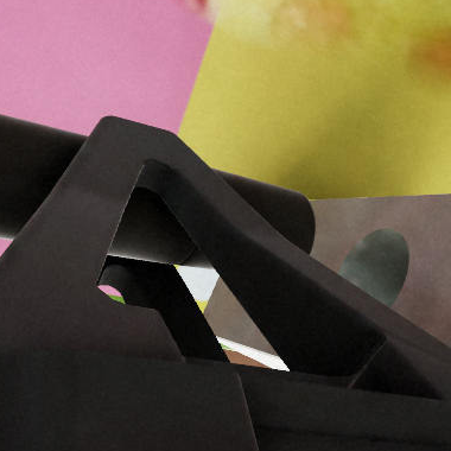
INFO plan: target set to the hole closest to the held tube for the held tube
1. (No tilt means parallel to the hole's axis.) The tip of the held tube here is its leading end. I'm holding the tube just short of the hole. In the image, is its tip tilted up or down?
Up

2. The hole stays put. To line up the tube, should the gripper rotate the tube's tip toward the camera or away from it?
Rotate the tip 6° toward the camera.

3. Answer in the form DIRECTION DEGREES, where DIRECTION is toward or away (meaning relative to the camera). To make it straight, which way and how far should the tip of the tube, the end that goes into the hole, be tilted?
toward 6

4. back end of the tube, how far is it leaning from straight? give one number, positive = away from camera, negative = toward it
-6°

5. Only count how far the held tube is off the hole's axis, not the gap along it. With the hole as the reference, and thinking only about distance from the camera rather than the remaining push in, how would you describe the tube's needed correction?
Further from the camera

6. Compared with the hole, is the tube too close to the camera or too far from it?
Too close

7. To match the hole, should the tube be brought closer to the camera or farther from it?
Farther
